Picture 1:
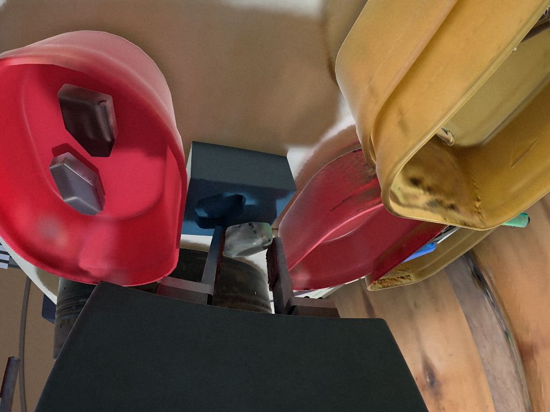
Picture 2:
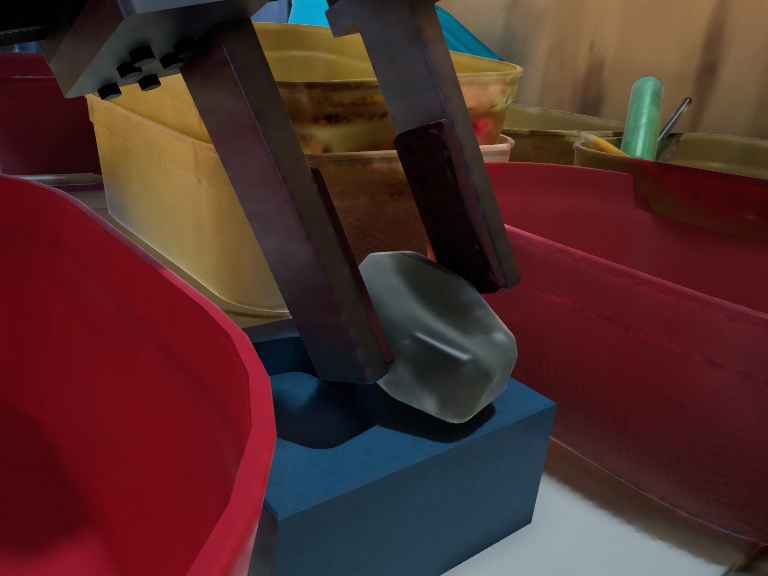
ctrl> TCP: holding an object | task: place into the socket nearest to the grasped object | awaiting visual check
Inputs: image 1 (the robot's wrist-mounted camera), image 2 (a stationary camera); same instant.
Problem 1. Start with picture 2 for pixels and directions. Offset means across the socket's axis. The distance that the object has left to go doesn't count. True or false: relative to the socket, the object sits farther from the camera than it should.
True

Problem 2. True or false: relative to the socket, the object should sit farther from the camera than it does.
False

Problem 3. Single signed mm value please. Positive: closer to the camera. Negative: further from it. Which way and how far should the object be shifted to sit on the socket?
5.1

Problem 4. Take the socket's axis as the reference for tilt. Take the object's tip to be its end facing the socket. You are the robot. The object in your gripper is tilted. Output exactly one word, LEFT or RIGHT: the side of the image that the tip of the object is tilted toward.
LEFT

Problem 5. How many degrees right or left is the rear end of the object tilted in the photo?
9° right.

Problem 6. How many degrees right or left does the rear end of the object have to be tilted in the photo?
9° left.

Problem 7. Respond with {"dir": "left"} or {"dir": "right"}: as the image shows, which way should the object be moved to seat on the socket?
{"dir": "left"}

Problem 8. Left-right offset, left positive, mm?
-24.7 mm

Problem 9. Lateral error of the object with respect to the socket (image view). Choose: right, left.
Right

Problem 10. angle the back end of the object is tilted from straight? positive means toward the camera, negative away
+8°

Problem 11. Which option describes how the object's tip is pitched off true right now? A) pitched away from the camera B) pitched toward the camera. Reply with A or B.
A
